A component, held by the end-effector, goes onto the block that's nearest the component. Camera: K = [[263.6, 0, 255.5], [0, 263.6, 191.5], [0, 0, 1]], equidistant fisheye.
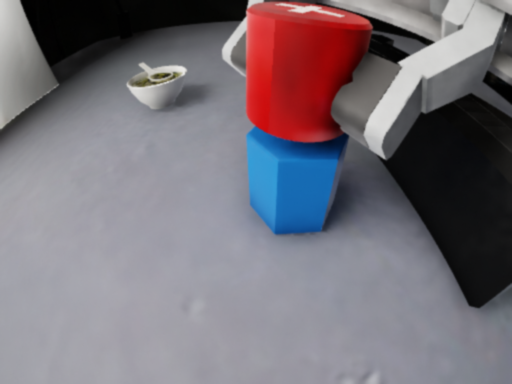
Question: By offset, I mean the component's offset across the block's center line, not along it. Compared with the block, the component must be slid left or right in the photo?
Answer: Right
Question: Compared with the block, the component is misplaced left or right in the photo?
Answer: Left
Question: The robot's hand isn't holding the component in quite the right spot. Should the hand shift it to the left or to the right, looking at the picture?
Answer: It should shift it to the right.
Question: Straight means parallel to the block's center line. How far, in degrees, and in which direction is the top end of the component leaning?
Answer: 3° to the right
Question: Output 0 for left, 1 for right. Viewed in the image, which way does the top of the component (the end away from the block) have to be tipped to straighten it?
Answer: 0
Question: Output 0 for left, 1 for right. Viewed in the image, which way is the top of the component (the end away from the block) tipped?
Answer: 1
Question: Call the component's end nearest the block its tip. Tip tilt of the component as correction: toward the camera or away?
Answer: As correction, the tip should be tilted 3° toward the camera.
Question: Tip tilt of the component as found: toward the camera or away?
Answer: As found, the tip is tilted 3° away from the camera.
